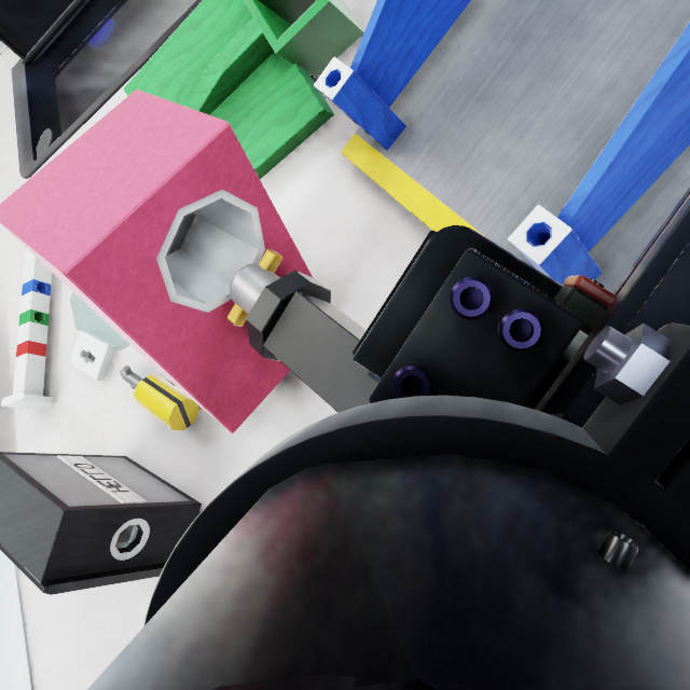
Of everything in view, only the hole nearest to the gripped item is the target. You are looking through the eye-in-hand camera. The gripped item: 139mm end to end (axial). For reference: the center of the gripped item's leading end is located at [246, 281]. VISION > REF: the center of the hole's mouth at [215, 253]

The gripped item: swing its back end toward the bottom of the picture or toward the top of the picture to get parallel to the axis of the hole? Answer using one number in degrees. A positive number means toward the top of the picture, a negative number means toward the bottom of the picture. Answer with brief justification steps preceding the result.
Leading end at [246, 281]
50 mm back along its center line: [347, 364]
If it were straight, that would be at [351, 344]
The difference has a component of 20.0 px toward the bottom of the picture
At about 3.4 px/mm, that's 20.0 / 3.4 = 5.9 mm
Its back end leans asin(5.9 / 50) = 7° that way, so its leading end points toward the top of the picture
Final answer: 7
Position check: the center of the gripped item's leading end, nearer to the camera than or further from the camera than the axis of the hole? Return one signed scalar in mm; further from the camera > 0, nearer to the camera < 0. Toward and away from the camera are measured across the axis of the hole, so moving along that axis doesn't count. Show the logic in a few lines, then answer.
Leading end at [246, 281], hole at [215, 253]
Gap along the axis ≈ 1.8 mm
Pushed straight in, it lands at [243, 279]
Its miss has a component of 37.7 px further from the camera
Scale that way ≈ 2.31 px/mm
Offset = 37.7 / 2.31 = 16.3 mm
Final answer: 16.3
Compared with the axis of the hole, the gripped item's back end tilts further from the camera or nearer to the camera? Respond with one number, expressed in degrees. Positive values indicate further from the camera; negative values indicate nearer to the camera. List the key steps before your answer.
Leading end at [246, 281]
50 mm back along its center line: [347, 364]
If it were straight, that would be at [351, 344]
The difference has a component of 7.6 px further from the camera
At about 1.89 px/mm, that's 7.6 / 1.89 = 4.0 mm
Its back end leans asin(4.0 / 50) = 5° that way, so its leading end points nearer to the camera
Final answer: 5
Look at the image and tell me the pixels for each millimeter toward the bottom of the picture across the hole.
3.1
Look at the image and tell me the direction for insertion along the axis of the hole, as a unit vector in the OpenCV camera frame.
[-0.71, -0.42, 0.57]
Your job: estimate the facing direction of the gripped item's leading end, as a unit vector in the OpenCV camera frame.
[-0.68, -0.54, 0.49]
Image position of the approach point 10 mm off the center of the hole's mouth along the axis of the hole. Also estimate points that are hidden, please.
[233, 264]
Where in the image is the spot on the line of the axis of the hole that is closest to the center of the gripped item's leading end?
[218, 255]
